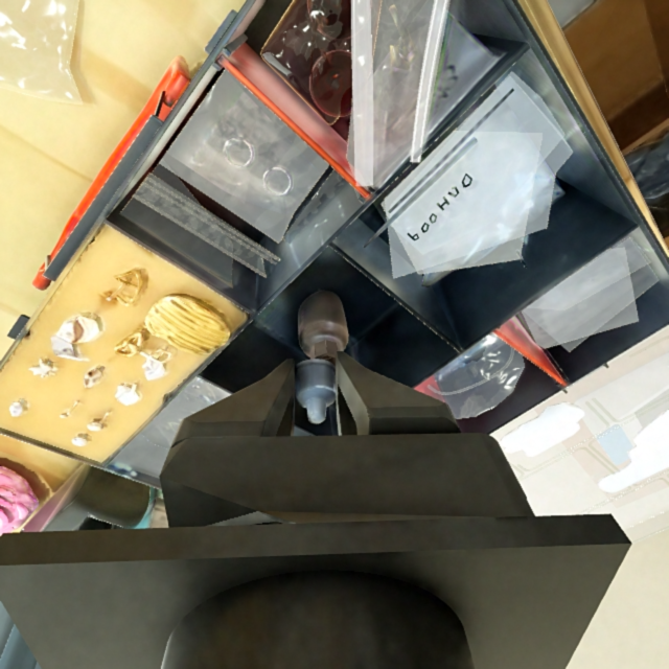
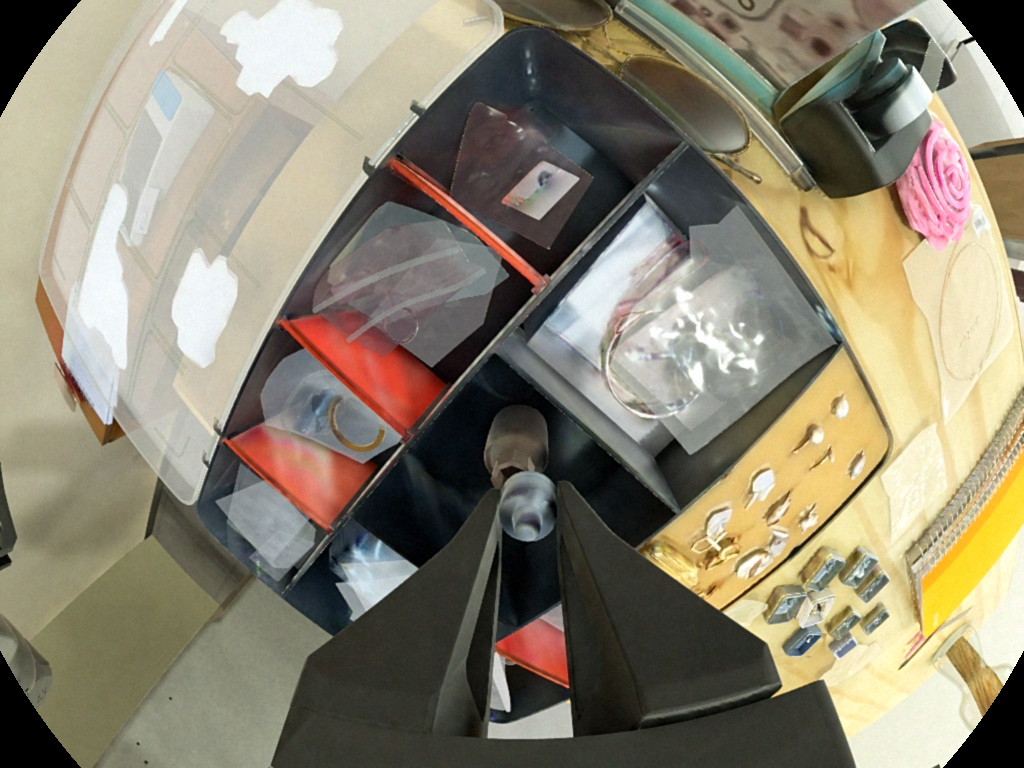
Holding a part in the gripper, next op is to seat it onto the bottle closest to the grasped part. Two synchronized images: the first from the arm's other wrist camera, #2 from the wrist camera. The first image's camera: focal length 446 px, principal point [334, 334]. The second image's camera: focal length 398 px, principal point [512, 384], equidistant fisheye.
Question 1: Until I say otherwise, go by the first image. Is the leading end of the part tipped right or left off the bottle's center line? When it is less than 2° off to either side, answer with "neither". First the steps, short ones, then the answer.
Leading end at [314, 370]
20 mm back along its center line: [316, 415]
If it were straight, that would be at [318, 409]
The difference has a component of 2.4 px left
At about 2.77 px/mm, that's 2.4 / 2.77 = 0.9 mm
Its tail end leans asin(0.9 / 20) = 3° that way, so its leading end points right
So: Right

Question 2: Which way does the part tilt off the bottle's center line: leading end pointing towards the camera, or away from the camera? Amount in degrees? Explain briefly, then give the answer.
Leading end at [314, 370]
20 mm back along its center line: [316, 415]
If it were straight, that would be at [318, 409]
The difference has a component of 7.0 px away from the camera
At about 1.83 px/mm, that's 7.0 / 1.83 = 3.8 mm
Its tail end leans asin(3.8 / 20) = 11° that way, so its leading end points towards the camera
So: 11° towards

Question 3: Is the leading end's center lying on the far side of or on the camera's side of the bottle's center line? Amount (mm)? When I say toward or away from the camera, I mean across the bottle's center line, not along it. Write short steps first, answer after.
The first image: leading end at [314, 370], bottle at [327, 364]
The second image: leading end at [529, 498], bottle at [511, 480]
Let g be the gap along the axis, d the offset away from the first image's camera, and s the offset to the right in the first image
s ≈ -5.3 mm
In the first image it looks 1.7 mm out along the axis: 0.69 g + 0.73 d + 0.02 s = 1.7
In the second image it looks 4.4 mm out along the axis: 0.51 g - 0.83 d + 0.22 s = 4.4
Solving: g = 5.9 mm, d = -3.1 mm
So: 3.1 mm to the camera's side
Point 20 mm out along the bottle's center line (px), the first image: [331, 401]
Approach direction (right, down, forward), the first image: [-0.10, -0.63, 0.77]
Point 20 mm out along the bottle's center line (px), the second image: [505, 518]
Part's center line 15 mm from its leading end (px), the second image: [528, 519]
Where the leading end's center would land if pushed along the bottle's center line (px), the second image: [530, 487]
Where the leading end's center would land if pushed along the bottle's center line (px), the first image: [313, 360]
